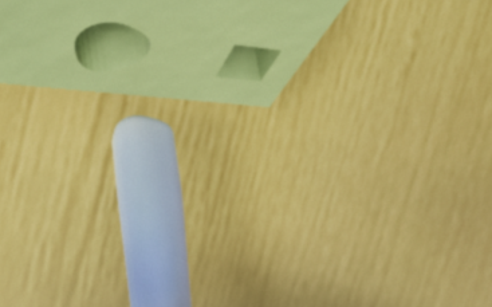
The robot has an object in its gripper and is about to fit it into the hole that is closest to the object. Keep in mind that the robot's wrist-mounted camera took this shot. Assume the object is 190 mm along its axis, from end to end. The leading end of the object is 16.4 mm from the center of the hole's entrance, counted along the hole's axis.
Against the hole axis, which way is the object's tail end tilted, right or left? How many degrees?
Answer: 0°

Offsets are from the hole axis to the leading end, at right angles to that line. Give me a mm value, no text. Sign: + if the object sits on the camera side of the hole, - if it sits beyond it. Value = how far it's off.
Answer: -6

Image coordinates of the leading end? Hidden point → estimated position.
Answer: (139, 126)

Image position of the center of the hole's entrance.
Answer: (110, 48)

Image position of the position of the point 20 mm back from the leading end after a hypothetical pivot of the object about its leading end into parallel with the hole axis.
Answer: (151, 207)

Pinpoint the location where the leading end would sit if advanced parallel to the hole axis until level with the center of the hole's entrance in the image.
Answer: (129, 62)

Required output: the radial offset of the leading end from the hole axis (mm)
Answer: 7 mm
